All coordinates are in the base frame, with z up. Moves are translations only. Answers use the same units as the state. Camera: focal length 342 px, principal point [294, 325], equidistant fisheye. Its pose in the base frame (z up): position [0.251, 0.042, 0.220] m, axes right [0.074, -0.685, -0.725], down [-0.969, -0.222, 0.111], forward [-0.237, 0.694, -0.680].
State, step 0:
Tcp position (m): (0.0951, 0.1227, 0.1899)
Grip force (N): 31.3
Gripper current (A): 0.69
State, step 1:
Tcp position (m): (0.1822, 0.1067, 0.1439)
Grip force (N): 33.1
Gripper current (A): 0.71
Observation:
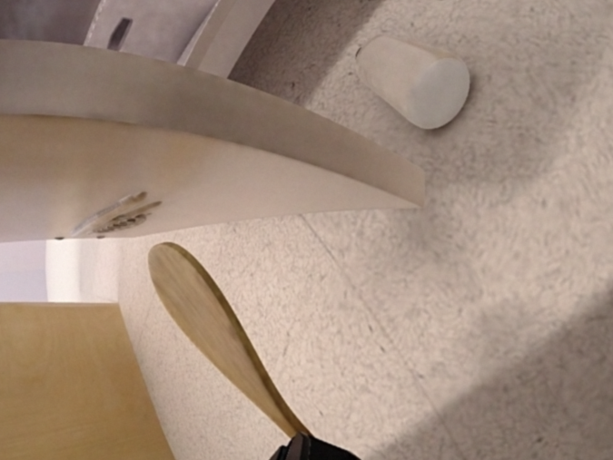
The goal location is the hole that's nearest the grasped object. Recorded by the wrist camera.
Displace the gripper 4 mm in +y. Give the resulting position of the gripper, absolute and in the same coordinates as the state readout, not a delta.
(0.1822, 0.1107, 0.1439)
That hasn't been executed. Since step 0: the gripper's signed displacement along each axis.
(0.0871, -0.0160, -0.0460)
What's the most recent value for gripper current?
0.71 A
